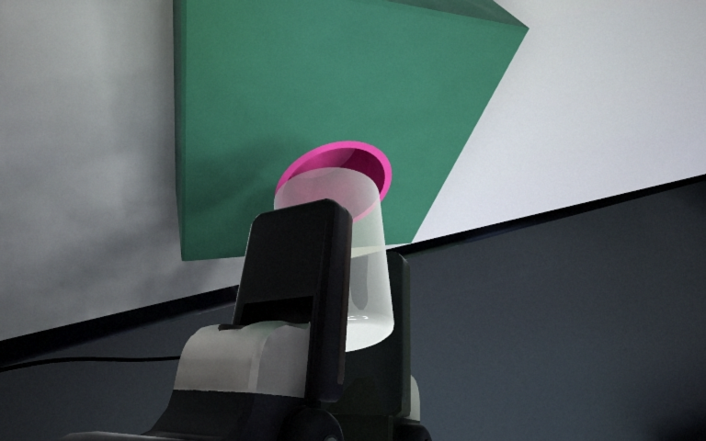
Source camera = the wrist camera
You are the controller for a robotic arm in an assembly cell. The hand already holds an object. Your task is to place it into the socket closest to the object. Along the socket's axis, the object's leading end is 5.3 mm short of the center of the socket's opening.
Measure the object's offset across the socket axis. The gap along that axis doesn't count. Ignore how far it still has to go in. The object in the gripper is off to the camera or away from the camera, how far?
To the camera, 3.2 mm.
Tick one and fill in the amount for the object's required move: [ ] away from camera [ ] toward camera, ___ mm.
Away from camera, 3.2 mm
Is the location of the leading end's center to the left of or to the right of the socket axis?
Left
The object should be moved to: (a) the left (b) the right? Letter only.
b
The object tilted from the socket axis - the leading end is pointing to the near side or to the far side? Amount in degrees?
Near side, 5 degrees
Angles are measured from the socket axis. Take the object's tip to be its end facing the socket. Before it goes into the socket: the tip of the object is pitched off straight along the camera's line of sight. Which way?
Toward the lens
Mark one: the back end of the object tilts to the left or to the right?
left
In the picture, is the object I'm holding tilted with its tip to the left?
No
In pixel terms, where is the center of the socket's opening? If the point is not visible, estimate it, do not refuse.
(335,190)
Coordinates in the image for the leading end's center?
(327,201)
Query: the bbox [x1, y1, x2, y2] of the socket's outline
[282, 147, 384, 227]
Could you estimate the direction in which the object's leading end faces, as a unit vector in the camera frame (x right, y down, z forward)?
[-0.13, -0.83, 0.54]
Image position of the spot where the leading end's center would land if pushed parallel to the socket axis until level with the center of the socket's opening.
(321,187)
